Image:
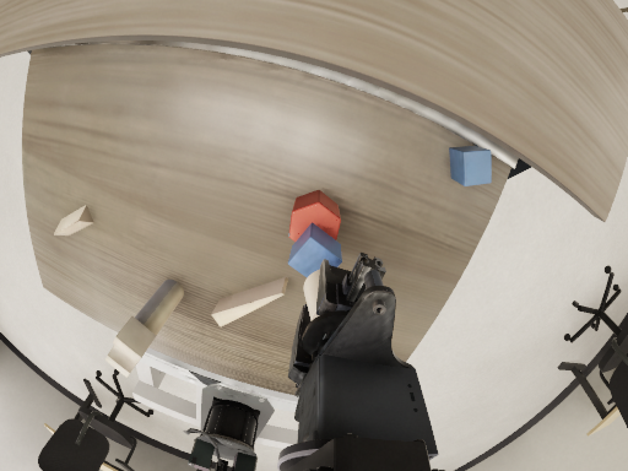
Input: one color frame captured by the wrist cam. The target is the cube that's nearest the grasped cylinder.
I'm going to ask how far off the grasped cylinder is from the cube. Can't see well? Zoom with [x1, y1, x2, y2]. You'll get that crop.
[270, 200, 410, 340]
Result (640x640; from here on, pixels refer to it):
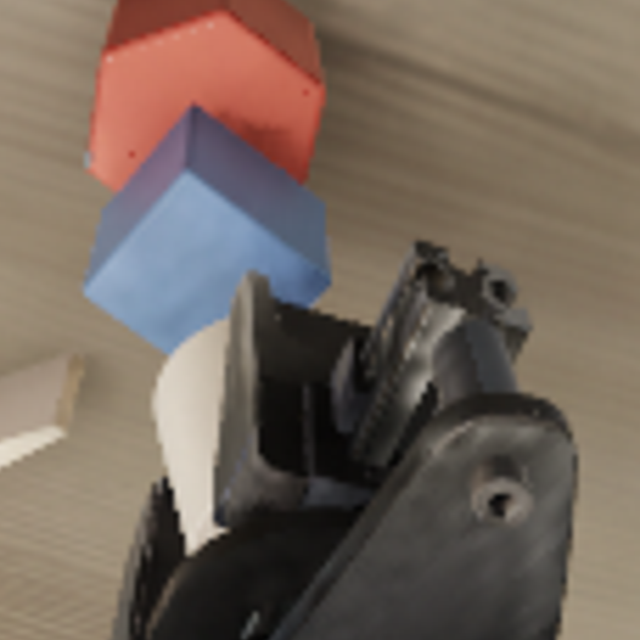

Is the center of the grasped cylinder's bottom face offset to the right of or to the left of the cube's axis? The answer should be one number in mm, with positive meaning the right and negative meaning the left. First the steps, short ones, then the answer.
Leading end at (256, 395), cube at (207, 290)
Gap along the axis ≈ 24.4 mm
Pushed straight on, it lands at (256, 306)
Its miss has a component of 49.5 px to the right
Scale that way ≈ 6.4 px/mm
Offset = 49.5 / 6.4 = 7.7 mm
Final answer: 7.7

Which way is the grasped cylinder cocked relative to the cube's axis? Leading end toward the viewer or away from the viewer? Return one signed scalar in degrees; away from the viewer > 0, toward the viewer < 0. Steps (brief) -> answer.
Leading end at (256, 395)
10 mm back along its center line: (273, 441)
If it were straight, that would be at (256, 437)
The difference has a component of 5.0 px away from the viewer
At about 5.97 px/mm, that's 5.0 / 5.97 = 0.8 mm
Its rear end leans asin(0.8 / 10) = 5° that way, so its leading end points toward the viewer
Final answer: -5

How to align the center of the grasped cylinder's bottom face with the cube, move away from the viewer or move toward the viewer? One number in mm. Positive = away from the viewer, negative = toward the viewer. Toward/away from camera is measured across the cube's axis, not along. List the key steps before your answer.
Leading end at (256, 395), cube at (207, 290)
Gap along the axis ≈ 24.4 mm
Pushed straight on, it lands at (256, 306)
Its miss has a component of 15.3 px away from the viewer
Scale that way ≈ 5.52 px/mm
Offset = 15.3 / 5.52 = 2.8 mm
Final answer: -2.8

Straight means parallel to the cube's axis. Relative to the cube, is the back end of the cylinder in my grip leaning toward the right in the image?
Yes

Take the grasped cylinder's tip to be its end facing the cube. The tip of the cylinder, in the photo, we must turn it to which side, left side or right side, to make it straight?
right
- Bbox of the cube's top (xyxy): [74, 169, 341, 399]
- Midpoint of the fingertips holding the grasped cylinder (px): (274, 419)
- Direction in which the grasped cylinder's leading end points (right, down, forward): [-0.19, -0.48, 0.86]
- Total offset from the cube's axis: 8.2 mm
